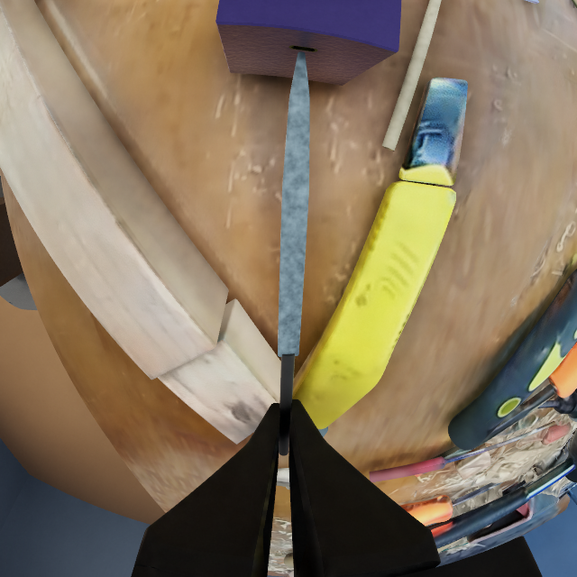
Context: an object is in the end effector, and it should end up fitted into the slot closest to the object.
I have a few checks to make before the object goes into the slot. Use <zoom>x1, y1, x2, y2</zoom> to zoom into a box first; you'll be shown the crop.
<zoom>230, 20, 360, 150</zoom>
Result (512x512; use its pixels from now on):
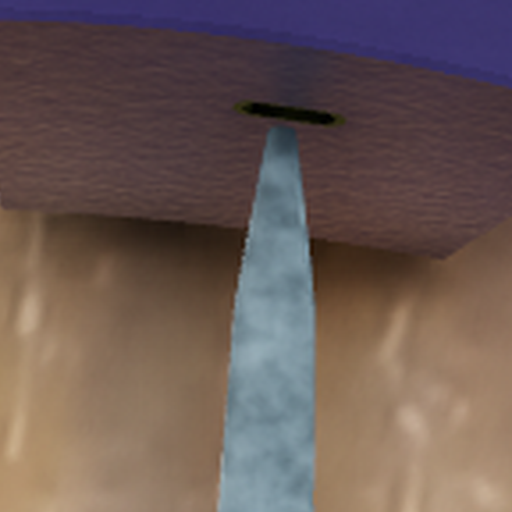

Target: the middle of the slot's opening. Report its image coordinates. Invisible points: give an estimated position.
(289, 113)

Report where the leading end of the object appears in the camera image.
(282, 130)

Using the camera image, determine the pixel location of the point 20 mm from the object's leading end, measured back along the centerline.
(270, 429)

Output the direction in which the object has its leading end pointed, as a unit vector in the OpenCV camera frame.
[0.04, -0.90, -0.43]

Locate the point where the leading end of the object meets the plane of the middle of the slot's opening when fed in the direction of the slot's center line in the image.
(283, 115)

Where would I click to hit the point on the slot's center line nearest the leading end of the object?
(287, 128)

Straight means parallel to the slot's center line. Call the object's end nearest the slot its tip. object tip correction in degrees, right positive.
4

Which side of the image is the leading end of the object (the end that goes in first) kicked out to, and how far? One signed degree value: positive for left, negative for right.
4°
